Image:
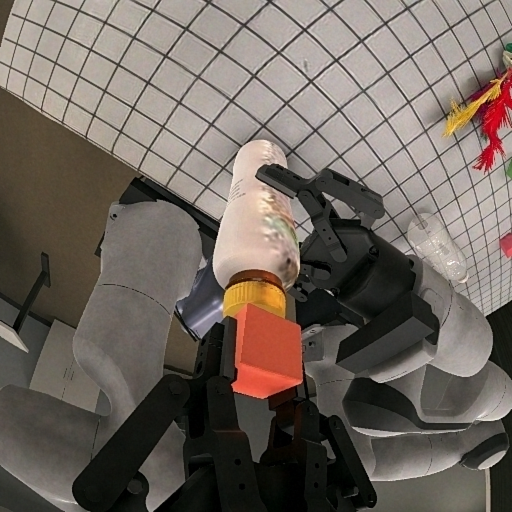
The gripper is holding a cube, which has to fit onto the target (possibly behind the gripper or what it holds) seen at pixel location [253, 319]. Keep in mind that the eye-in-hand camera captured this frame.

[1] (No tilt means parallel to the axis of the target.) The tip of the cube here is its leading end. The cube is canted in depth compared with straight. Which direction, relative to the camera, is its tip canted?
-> Away from the camera
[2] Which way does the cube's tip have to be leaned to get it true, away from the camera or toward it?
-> Toward
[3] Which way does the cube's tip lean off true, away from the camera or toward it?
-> Away
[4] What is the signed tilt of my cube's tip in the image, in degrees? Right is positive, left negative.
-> 2°
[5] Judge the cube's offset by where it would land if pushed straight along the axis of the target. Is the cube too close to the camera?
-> Yes.
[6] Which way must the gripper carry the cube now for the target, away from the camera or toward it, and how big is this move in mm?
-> Away from the camera, 4.9 mm.
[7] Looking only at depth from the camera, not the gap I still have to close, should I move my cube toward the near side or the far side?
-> Toward the far side.
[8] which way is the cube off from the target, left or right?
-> right
